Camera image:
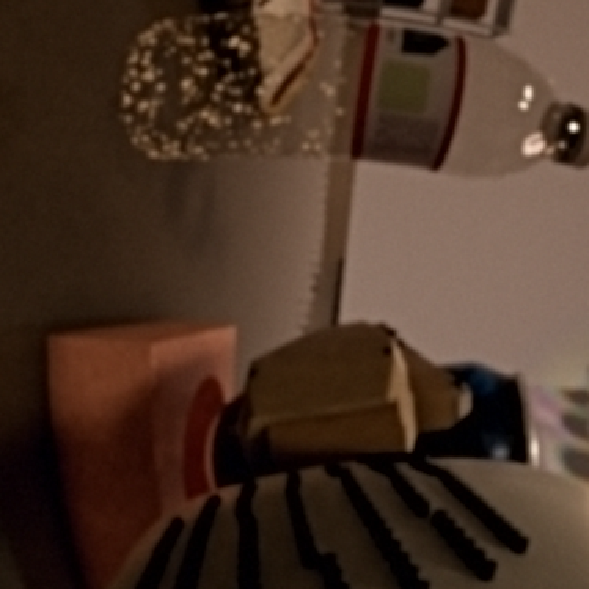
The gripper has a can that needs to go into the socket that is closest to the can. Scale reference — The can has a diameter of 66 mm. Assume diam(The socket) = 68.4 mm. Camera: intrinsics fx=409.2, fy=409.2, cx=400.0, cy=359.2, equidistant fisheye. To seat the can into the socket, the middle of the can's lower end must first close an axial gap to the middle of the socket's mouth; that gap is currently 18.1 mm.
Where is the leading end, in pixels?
(243, 460)
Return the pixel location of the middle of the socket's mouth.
(208, 448)
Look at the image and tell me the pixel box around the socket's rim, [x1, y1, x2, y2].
[183, 375, 227, 521]
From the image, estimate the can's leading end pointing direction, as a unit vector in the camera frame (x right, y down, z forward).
[-0.97, 0.12, 0.23]
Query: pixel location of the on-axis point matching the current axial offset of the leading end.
(245, 452)
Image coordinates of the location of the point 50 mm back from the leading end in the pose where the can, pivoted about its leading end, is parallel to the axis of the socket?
(353, 468)
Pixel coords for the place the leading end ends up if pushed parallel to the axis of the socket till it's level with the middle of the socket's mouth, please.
(205, 456)
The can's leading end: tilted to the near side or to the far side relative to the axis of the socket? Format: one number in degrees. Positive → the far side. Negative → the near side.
24
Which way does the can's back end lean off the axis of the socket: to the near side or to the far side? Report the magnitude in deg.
near side, 24°
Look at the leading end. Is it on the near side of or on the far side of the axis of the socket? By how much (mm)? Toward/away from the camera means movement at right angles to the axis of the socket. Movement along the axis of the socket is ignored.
Hard to tell from this view: probably between 12 mm to the near side and 1 mm to the near side. A closer look or another angle would help.
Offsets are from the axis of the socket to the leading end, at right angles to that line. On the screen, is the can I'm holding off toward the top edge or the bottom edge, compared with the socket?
bottom
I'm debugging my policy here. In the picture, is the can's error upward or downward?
Downward
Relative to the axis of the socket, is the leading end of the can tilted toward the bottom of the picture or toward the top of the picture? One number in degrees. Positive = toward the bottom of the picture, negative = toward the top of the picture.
5
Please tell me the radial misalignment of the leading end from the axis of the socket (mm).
5 mm
